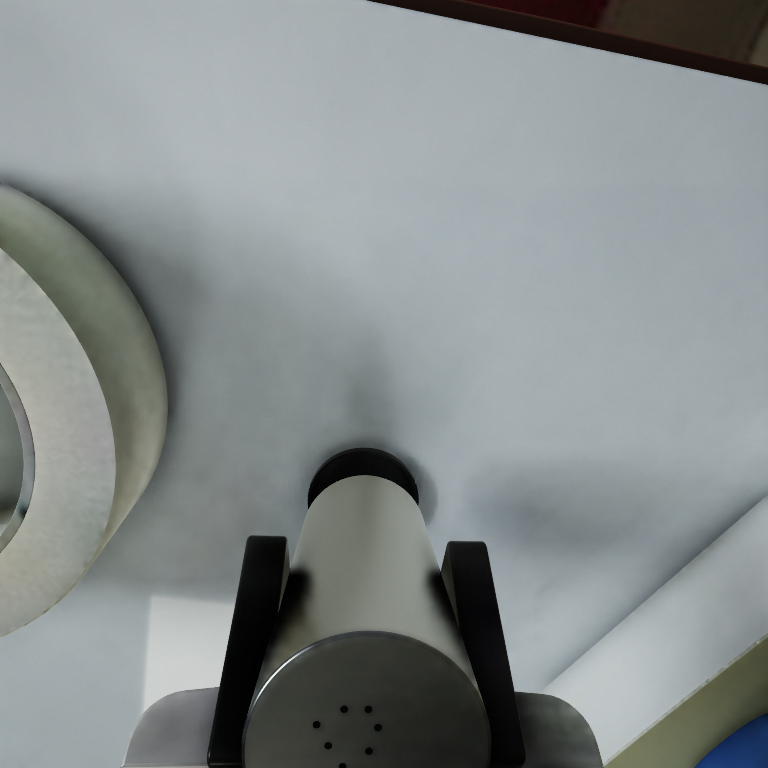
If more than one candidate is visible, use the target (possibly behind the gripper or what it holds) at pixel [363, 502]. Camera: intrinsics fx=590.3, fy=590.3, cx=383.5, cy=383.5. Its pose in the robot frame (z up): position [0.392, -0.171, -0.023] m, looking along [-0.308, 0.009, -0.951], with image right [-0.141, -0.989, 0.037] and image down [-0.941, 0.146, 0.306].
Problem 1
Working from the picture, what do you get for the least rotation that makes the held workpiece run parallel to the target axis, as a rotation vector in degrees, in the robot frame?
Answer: [-2, -12, 0]
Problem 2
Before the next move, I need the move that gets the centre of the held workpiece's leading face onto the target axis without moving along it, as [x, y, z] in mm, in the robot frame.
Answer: [-2.9, 0.5, 0.0]
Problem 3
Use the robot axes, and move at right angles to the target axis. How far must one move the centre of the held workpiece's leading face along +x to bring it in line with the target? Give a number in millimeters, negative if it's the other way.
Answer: -2.9
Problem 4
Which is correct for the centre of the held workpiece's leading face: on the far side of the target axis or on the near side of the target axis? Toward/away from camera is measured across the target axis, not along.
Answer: near side
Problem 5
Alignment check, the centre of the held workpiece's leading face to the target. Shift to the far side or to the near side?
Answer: far side
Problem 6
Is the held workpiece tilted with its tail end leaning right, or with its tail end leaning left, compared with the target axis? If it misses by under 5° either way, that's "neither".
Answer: neither
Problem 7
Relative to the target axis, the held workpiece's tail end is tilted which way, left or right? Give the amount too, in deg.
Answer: 0°
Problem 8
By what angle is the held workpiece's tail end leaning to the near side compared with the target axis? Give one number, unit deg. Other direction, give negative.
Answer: +12
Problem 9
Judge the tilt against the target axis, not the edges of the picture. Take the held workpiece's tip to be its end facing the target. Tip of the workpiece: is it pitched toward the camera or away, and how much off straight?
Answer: Away, 12°
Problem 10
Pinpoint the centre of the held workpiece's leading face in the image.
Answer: (364, 535)
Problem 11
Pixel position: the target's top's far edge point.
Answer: (363, 550)
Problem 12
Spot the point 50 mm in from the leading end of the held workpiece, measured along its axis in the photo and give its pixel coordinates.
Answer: (365, 637)
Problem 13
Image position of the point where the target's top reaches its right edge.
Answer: (419, 501)
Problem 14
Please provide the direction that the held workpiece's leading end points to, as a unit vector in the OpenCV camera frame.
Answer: [-0.04, -0.10, 0.99]
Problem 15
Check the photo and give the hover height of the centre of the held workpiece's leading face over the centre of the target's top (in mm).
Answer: 22.6 mm
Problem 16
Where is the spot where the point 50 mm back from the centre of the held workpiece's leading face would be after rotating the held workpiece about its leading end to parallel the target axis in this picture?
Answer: (365, 692)
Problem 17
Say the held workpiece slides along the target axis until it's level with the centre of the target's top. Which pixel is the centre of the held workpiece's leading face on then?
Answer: (363, 493)
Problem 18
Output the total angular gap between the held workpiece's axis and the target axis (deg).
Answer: 12°
